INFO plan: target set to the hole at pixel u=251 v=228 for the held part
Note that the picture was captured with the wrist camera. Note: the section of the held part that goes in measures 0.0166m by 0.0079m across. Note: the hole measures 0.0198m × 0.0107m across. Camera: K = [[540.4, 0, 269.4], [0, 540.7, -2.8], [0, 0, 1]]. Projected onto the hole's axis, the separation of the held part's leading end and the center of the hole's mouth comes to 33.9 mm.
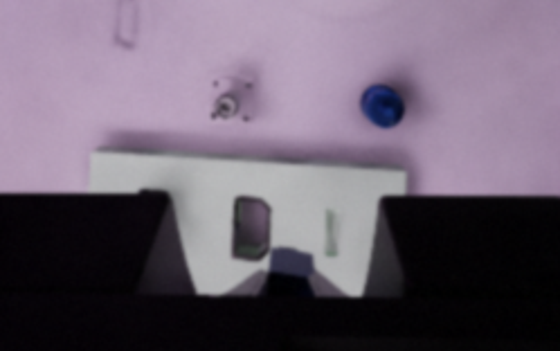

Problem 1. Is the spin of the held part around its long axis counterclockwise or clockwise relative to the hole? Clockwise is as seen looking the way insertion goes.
Clockwise
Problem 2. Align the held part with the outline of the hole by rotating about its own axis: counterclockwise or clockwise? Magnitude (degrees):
Counterclockwise, 4.7 deg
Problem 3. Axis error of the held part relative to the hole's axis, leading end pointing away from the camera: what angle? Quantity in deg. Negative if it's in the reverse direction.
4.2
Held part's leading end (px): (287, 276)
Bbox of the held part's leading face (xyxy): [271, 246, 303, 305]
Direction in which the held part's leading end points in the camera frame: [0.04, 0.11, 0.99]
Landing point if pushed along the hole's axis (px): (288, 232)
